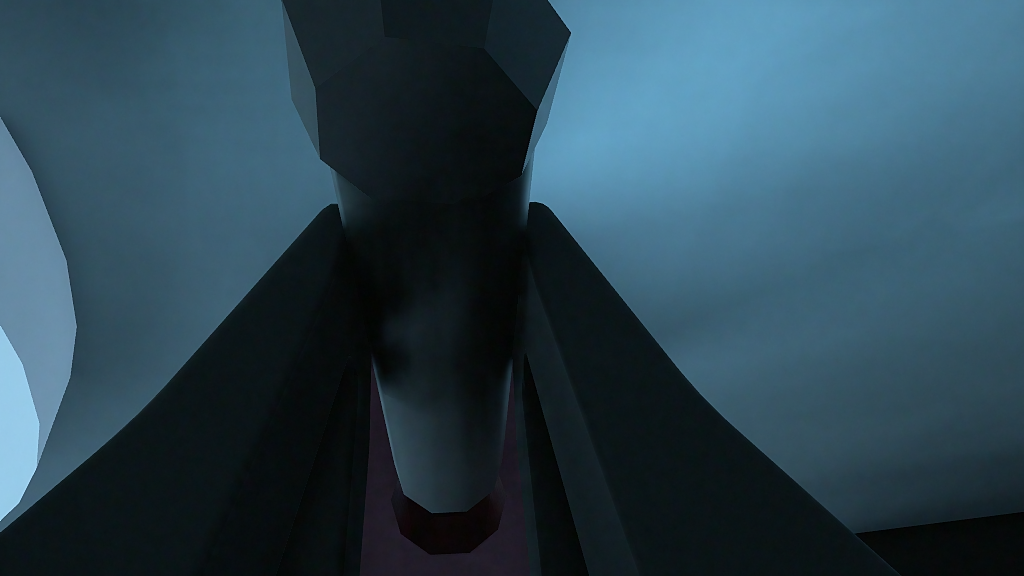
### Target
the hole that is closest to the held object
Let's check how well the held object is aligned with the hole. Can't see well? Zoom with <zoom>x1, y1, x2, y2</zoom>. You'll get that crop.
<zoom>200, 106, 670, 576</zoom>
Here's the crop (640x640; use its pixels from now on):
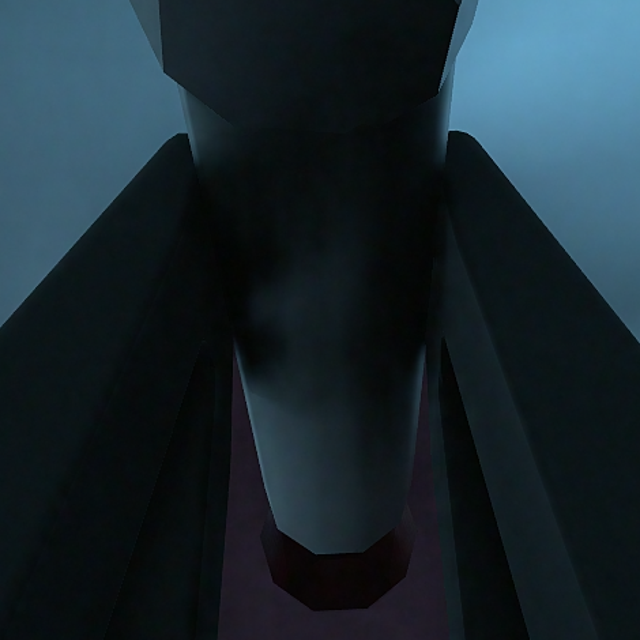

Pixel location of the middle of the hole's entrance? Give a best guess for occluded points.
(339, 533)

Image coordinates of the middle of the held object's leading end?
(338, 484)

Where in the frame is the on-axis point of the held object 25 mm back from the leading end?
(335, 370)

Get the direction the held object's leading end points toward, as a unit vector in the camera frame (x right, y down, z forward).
[-0.06, 0.60, 0.80]

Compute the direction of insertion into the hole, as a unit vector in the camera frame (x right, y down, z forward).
[-0.07, 0.61, 0.79]

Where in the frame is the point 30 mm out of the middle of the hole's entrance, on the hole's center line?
(339, 430)

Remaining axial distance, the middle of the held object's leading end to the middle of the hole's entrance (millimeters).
24 mm

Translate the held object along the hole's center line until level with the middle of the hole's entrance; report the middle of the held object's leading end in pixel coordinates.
(338, 558)

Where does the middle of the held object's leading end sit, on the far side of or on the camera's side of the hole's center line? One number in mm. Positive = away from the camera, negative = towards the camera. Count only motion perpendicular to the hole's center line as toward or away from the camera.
-3

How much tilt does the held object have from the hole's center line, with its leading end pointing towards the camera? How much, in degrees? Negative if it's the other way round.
0

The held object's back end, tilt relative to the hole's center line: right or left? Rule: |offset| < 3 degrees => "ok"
ok

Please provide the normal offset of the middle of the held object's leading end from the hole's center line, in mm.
3
